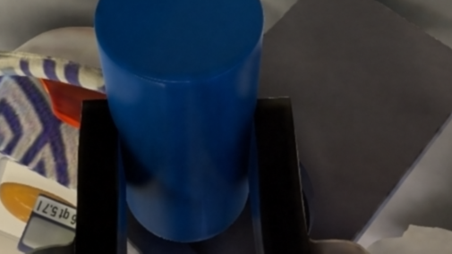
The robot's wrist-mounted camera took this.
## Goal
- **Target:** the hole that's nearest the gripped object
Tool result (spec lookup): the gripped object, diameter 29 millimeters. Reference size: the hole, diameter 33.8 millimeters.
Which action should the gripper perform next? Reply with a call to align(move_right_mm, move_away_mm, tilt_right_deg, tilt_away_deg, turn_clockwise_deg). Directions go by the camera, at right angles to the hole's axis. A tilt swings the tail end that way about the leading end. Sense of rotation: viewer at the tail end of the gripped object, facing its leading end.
align(13.3, -1.7, -1, -9, 0)
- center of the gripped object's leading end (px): (186, 183)
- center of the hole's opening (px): (243, 198)
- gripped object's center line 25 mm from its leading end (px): (183, 124)
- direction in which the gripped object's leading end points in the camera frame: [0.04, 0.69, 0.73]
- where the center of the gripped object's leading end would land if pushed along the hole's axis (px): (187, 191)
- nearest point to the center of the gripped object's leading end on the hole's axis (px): (243, 190)
